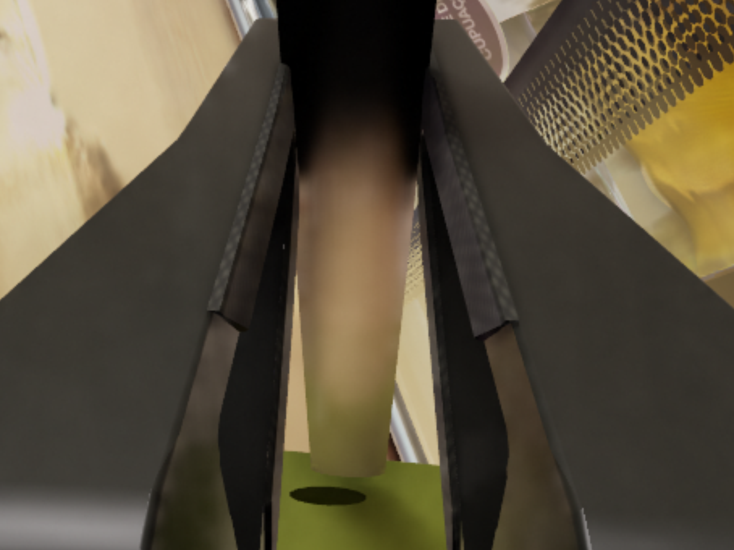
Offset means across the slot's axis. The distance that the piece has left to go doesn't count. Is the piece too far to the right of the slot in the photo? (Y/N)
Y

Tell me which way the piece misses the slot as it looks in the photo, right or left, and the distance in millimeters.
Right, 4.8 millimeters

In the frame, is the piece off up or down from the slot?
up

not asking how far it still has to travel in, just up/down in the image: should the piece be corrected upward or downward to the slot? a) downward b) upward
a

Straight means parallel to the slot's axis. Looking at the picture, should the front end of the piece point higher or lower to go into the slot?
higher

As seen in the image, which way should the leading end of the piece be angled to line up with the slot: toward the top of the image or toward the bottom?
top
